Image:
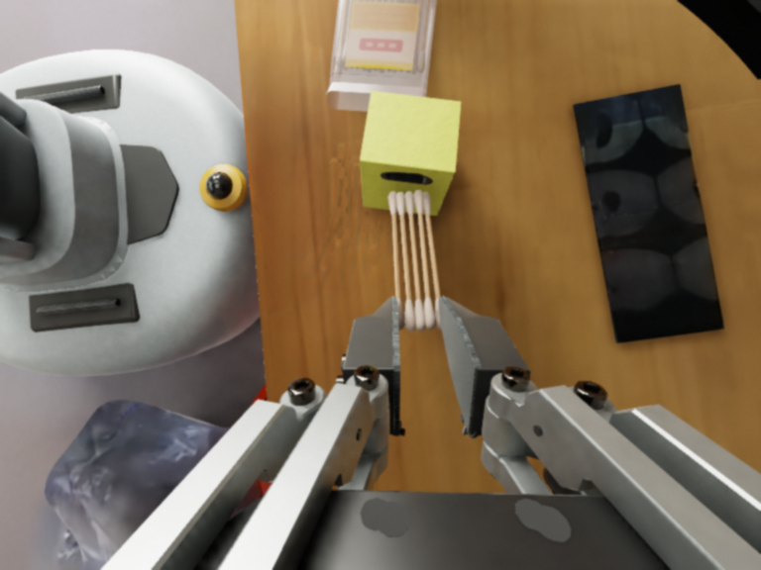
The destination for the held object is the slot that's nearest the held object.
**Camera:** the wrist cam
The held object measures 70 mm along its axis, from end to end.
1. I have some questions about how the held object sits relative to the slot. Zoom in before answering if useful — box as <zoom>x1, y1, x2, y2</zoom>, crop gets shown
<zoom>340, 90, 570, 320</zoom>
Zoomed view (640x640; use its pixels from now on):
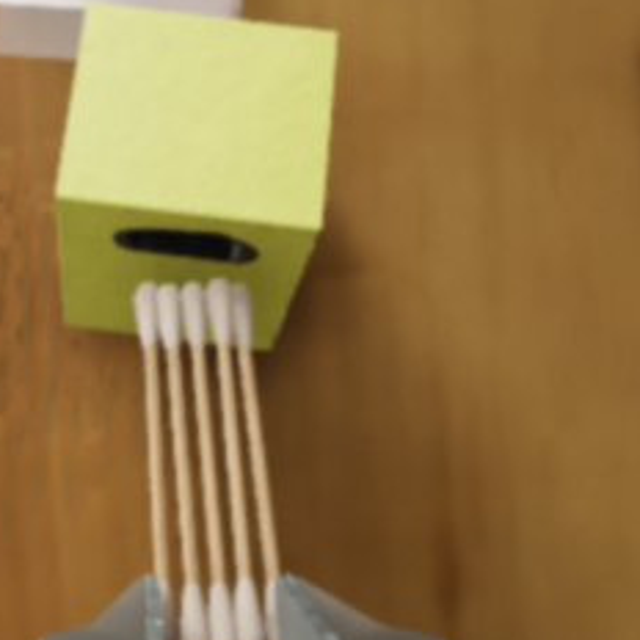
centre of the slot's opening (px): (186, 243)
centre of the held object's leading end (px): (191, 282)
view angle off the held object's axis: 51°
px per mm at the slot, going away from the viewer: 3.3
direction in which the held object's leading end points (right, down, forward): [-0.03, -0.92, 0.39]
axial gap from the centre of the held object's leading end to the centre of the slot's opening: 6.6 mm
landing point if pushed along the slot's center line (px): (195, 248)
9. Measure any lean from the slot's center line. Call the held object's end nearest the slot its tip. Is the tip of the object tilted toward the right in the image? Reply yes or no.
no
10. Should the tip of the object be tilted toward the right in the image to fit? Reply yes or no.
yes
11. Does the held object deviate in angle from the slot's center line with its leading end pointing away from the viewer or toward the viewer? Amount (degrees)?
away, 8°
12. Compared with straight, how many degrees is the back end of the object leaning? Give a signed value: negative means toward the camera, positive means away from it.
-8°
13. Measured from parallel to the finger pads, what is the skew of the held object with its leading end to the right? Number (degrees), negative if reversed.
-3
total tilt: 13°
